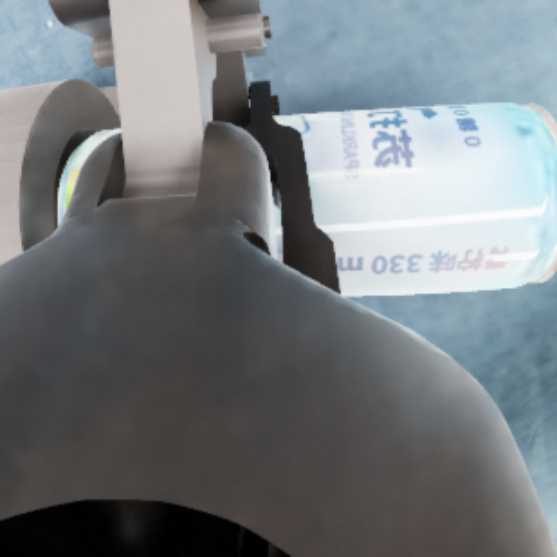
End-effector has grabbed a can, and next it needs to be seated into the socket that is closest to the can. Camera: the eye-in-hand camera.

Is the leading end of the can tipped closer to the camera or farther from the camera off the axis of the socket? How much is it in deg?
farther, 4°

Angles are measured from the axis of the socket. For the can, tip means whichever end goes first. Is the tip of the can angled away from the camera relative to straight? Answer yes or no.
yes

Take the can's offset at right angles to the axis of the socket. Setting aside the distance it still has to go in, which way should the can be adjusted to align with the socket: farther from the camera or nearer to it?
Farther

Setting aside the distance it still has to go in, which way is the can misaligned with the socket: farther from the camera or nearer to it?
Nearer
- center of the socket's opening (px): x=93, y=209
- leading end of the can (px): x=94, y=209
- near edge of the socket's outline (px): x=53, y=210
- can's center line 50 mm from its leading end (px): x=235, y=207
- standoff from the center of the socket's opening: 2.4 mm
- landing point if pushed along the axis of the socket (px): x=87, y=209
